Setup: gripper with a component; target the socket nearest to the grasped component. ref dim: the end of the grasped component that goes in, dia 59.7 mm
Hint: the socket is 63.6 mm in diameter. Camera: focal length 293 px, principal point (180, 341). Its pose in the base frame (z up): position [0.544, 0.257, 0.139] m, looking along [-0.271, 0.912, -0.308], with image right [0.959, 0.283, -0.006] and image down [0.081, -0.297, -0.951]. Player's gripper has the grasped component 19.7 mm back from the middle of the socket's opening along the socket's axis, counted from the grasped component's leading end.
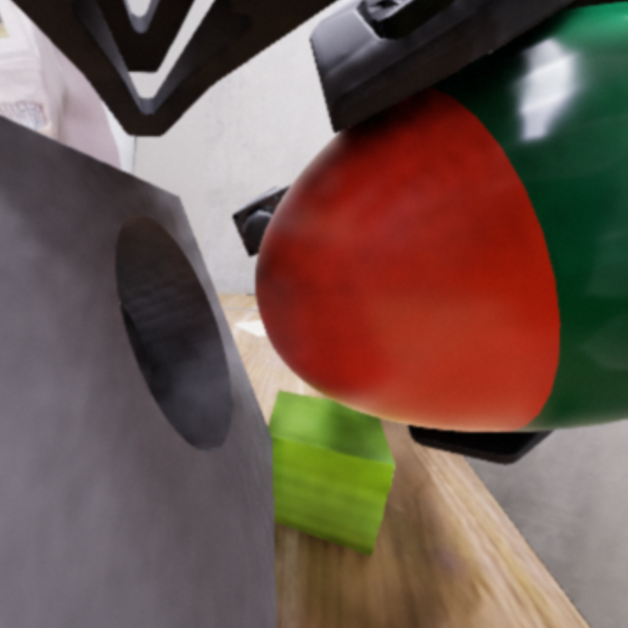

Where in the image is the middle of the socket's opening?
(189, 329)

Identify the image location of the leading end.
(262, 321)

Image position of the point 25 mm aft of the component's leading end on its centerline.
(390, 279)

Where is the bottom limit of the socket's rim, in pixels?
(226, 439)

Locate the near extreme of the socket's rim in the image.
(130, 345)

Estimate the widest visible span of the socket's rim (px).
249

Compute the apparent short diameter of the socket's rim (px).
88

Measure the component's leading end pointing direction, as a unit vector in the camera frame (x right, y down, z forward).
[-0.88, 0.30, 0.37]

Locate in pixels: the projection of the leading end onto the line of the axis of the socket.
(260, 305)

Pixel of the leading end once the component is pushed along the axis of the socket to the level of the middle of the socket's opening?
(184, 346)

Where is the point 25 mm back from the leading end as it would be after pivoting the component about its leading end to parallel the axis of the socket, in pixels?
(390, 279)

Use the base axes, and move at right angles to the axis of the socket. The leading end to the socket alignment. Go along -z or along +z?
+z

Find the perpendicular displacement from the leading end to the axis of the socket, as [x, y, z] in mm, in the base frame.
[-0.8, 8.5, 2.0]

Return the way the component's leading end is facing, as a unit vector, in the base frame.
[-0.92, 0.00, -0.39]

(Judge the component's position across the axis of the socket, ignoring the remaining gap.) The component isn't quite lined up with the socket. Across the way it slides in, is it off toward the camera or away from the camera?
toward
